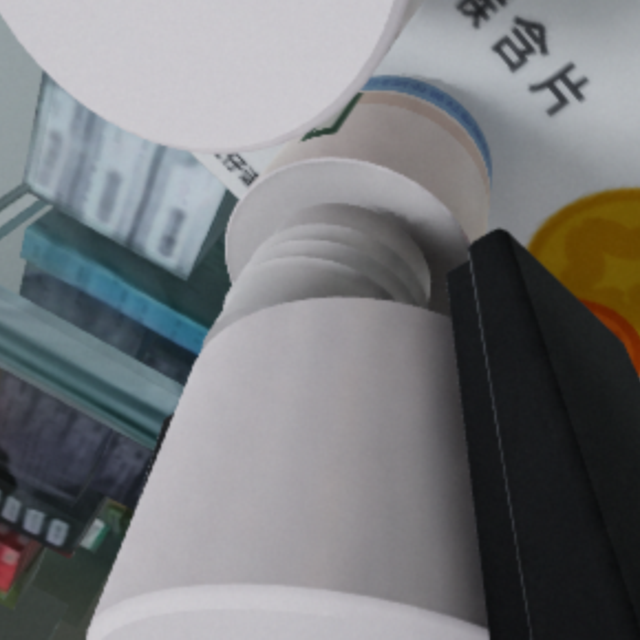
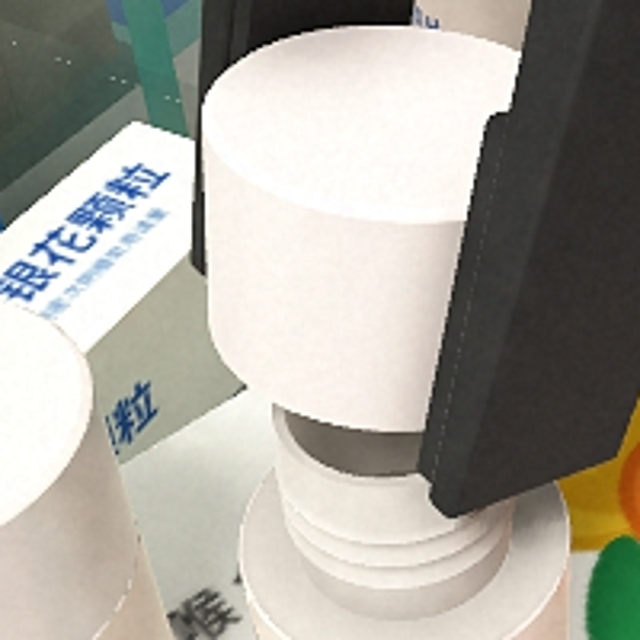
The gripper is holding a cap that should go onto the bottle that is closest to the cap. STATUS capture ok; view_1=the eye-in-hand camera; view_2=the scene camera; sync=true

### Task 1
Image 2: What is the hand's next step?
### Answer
Swing the cap's back end 7° left and 6° to the near side, pivoting on its leading end. Move the cap 8.9 mm to the near side. Then push it straight on.
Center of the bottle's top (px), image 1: (298, 389)
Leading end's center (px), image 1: (363, 423)
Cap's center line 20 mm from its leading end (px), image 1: (341, 620)
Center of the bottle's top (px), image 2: (389, 396)
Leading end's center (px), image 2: (389, 316)
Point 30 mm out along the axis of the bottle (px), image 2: (365, 181)
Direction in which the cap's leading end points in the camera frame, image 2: [-0.07, 0.80, 0.59]
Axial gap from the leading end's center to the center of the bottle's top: 3.8 mm
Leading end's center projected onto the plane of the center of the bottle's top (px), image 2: (392, 339)
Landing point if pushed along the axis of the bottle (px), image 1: (370, 398)
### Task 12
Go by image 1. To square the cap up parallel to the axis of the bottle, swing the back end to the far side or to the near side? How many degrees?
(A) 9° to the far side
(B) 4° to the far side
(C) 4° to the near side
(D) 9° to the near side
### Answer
C
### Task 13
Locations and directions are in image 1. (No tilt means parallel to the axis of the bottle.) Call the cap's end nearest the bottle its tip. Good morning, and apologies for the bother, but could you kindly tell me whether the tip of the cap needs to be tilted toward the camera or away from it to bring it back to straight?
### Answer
Away
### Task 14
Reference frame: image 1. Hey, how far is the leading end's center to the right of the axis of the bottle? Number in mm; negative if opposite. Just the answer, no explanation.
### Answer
8.5
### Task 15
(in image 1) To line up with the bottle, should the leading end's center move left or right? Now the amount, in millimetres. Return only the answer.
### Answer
Left, 8.5 mm
